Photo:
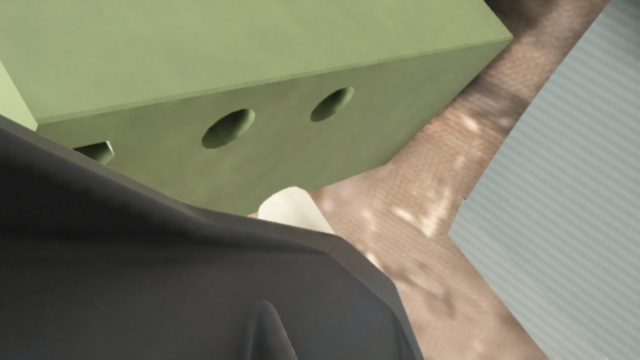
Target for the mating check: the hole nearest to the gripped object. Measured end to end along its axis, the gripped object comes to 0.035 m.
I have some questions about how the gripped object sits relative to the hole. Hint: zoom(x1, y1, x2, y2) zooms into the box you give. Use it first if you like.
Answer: zoom(180, 110, 340, 270)
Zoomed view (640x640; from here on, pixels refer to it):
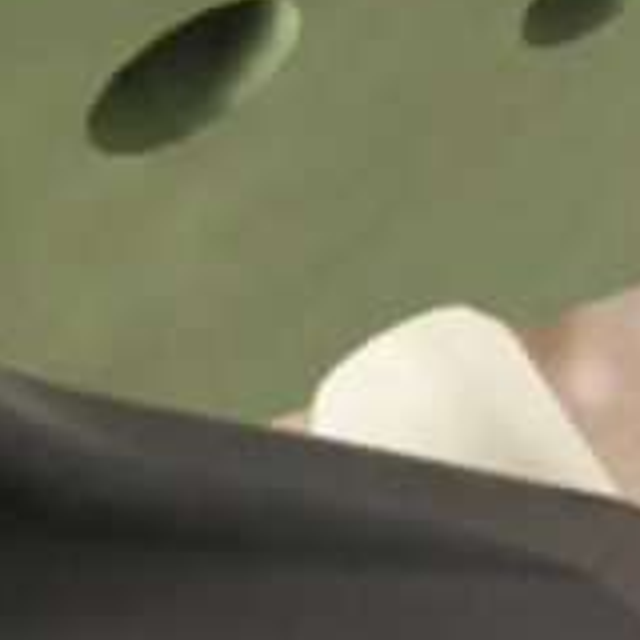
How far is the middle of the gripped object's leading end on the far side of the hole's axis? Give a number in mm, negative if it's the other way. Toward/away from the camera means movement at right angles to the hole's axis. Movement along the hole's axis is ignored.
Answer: 1.7
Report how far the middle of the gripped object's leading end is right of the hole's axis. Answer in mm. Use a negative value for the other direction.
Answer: 0.3
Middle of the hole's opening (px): (194, 77)
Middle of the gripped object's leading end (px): (386, 348)
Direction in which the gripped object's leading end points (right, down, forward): [-0.54, -0.81, 0.22]
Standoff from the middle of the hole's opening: 12.0 mm
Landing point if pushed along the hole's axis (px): (211, 87)
